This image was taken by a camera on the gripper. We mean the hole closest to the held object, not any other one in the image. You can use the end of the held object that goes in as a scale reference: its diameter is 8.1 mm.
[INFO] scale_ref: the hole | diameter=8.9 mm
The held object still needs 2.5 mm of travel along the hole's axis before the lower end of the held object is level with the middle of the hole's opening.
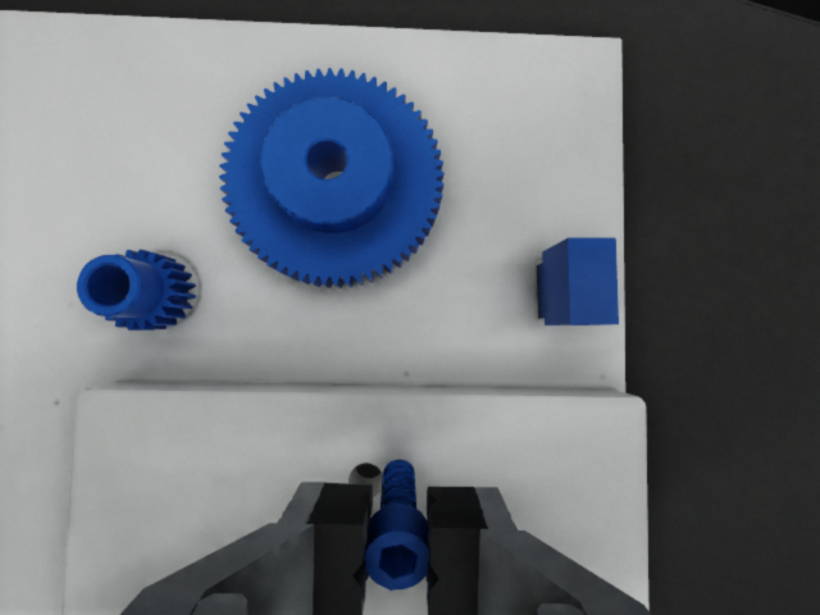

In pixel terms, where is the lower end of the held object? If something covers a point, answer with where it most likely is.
(398, 472)

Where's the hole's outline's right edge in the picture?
(383, 482)

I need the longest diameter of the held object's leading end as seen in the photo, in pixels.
32

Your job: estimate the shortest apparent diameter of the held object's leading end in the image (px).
29

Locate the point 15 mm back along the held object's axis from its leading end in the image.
(398, 512)

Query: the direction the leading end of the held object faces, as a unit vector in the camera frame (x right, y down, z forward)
[-0.02, -0.17, 0.99]

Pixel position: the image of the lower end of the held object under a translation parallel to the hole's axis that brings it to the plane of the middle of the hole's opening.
(398, 469)

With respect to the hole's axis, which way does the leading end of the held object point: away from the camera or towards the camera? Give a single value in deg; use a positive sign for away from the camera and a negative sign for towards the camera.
-13

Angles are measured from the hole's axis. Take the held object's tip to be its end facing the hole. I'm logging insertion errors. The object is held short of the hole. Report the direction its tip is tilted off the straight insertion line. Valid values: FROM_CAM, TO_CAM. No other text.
TO_CAM

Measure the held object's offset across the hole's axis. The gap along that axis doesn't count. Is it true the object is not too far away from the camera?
Yes

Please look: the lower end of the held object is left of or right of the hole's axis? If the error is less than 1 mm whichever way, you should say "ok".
right

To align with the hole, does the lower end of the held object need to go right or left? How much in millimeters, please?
8 mm left

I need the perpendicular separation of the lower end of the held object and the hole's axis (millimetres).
9
